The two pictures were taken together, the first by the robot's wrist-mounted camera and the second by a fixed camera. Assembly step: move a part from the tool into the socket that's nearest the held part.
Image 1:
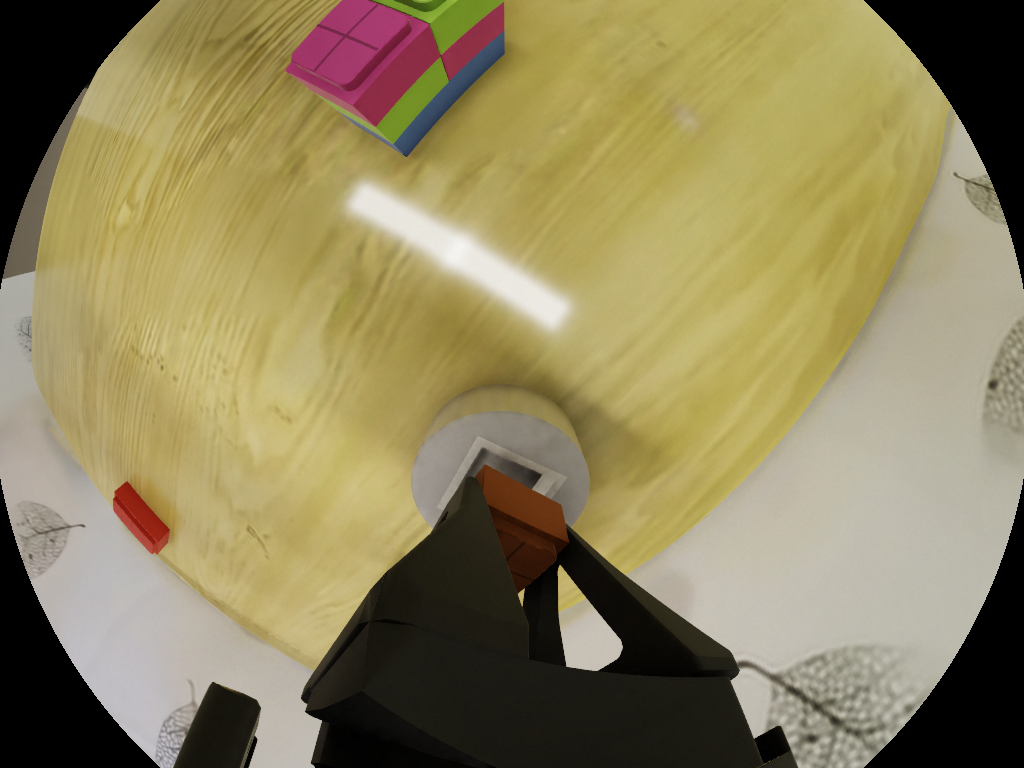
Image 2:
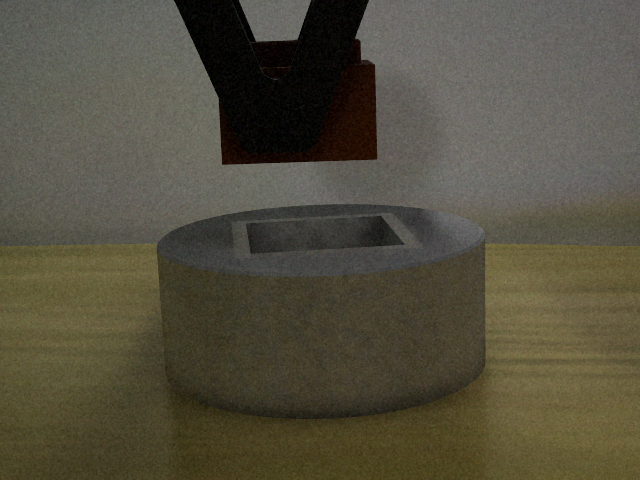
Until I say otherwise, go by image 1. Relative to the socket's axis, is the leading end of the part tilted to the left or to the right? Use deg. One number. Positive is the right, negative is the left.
-1

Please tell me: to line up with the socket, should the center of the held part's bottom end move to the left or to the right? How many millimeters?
right, 0.2 mm

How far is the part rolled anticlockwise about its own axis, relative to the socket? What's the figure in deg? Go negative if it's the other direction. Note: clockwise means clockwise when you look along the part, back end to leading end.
-6

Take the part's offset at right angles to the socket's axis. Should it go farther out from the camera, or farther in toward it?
Farther out from the camera, 4.4 mm.
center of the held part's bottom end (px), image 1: (499, 515)
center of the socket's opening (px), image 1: (500, 494)
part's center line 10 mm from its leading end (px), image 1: (498, 534)
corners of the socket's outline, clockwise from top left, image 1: (481, 446), (555, 480), (515, 533), (447, 505)
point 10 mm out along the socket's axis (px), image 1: (499, 509)
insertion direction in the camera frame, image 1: [-0.01, -0.33, 0.94]
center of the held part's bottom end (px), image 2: (300, 153)
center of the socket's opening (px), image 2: (320, 233)
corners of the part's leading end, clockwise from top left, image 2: (234, 147), (370, 142), (377, 159), (221, 164)
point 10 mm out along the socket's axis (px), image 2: (318, 189)
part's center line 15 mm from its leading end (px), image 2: (298, 83)
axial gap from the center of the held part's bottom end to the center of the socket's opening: 18.7 mm
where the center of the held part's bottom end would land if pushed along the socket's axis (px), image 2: (304, 236)
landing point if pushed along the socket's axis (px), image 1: (499, 485)
